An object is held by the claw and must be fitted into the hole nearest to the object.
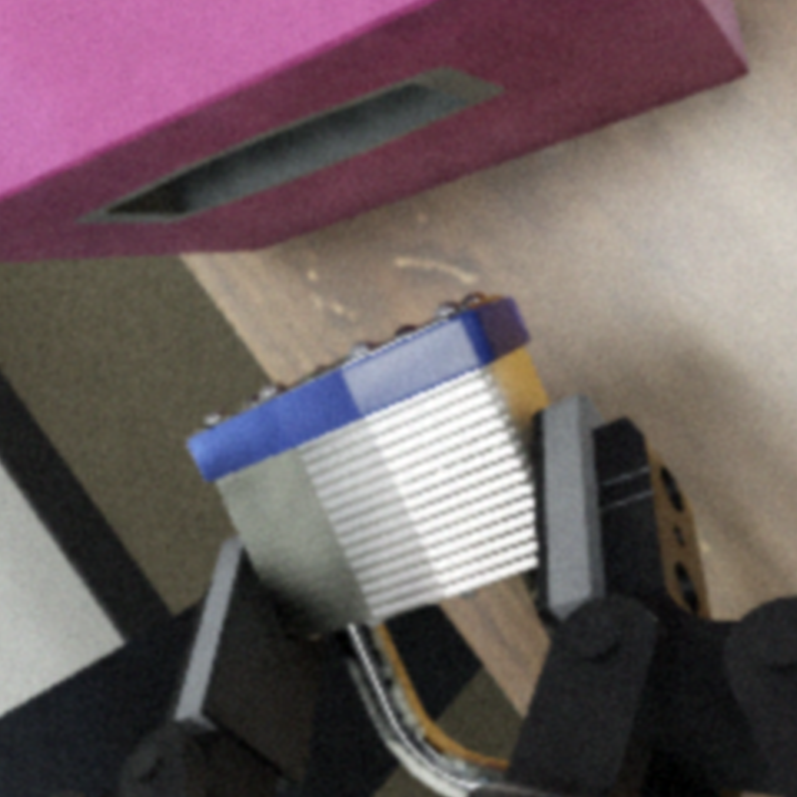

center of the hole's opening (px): (282, 158)
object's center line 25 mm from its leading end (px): (402, 503)
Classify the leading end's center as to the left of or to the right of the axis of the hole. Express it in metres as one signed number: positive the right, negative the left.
0.000
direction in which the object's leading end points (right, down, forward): [-0.41, -0.91, -0.02]
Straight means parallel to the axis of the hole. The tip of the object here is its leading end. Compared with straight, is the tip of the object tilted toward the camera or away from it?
The tip is tilted 2° away from the camera.
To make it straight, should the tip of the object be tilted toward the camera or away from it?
The tip should be tilted 2° toward the camera.
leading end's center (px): (337, 354)
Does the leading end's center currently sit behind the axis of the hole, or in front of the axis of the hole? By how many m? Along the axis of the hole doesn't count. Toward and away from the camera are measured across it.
Can't tell exactly from this view: somewhere between 0.008 m in front and 0.003 m behind. I'd look again from closer, or from another side.
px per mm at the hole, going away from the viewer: 1.3
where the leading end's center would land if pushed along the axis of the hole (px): (282, 151)
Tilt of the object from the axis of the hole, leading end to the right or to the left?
left
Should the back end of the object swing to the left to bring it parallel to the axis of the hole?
yes
